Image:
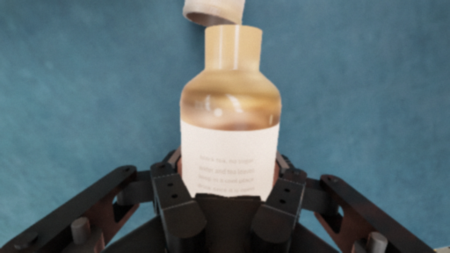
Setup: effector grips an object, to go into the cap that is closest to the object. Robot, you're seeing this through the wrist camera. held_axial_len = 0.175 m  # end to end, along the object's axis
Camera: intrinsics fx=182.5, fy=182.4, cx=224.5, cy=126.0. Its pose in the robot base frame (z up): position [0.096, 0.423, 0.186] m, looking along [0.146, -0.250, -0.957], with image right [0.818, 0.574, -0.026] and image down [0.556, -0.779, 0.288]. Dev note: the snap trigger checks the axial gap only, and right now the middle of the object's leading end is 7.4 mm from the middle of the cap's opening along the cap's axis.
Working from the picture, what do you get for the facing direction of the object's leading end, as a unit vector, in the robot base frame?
[-0.55, 0.84, 0.01]

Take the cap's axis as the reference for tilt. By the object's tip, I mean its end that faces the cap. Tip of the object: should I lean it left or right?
Right.

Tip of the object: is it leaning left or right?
Left.

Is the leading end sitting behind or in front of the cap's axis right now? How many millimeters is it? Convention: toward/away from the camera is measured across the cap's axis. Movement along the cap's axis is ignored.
Hard to tell from this view: somewhere between 29 mm in front and 17 mm in front. I'd look again from closer, or from another side.

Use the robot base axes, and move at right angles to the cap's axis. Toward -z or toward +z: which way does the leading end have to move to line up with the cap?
-z

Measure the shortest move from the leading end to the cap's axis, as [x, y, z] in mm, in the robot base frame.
[-15.2, -6.7, -23.7]

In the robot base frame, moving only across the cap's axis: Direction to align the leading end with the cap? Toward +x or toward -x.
-x
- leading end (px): (233, 31)
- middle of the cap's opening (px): (212, 22)
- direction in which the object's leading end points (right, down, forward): [0.04, -0.95, -0.30]
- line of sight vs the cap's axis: 78°
